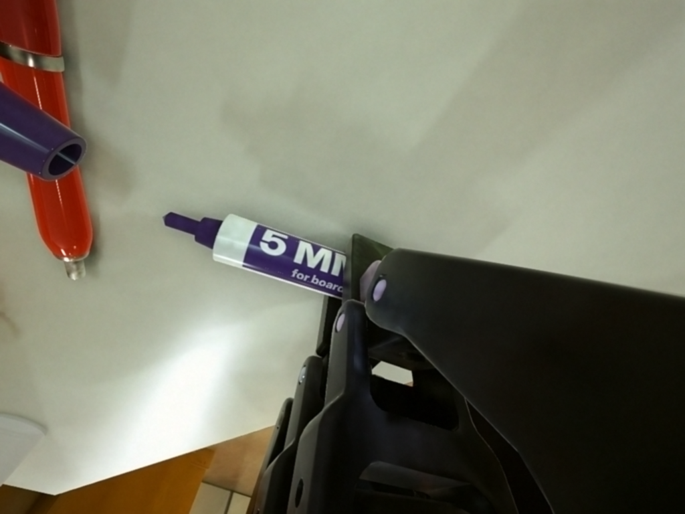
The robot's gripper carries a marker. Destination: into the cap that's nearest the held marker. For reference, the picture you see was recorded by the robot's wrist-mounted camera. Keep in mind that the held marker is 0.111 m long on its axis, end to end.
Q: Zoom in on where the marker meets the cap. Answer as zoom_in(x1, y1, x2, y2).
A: zoom_in(0, 30, 280, 310)
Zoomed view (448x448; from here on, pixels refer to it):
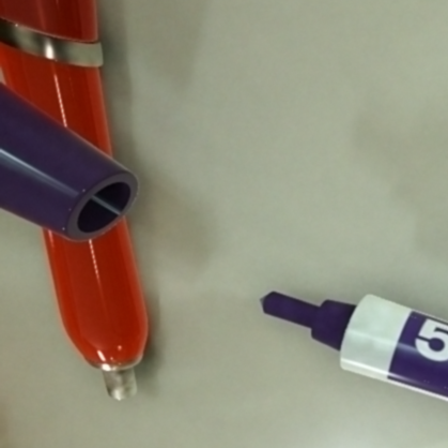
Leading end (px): (259, 299)
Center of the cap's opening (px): (105, 207)
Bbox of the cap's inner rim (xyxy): [77, 182, 130, 232]
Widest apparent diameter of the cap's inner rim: 66 px
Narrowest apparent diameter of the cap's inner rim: 32 px
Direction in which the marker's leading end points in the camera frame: [-0.92, -0.32, -0.24]
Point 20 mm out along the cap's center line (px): (227, 276)
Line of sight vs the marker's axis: 67 degrees
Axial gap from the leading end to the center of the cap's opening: 27.0 mm
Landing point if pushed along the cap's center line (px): (92, 205)
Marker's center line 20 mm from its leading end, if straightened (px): (352, 351)
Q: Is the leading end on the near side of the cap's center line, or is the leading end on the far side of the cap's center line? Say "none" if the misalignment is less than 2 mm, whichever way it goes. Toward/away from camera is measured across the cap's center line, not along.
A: Near side
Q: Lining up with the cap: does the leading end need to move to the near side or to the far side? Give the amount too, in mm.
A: 3.6 mm to the far side
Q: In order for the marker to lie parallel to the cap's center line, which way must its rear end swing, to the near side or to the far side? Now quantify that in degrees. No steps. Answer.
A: 17 degrees to the far side
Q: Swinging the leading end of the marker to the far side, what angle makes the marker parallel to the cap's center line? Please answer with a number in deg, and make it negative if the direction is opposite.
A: -17
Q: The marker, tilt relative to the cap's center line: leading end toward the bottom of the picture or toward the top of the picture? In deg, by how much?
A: 13 degrees down
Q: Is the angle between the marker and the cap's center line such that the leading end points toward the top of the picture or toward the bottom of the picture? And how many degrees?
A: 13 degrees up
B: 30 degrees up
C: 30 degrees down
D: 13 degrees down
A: D
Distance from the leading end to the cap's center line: 3.7 mm
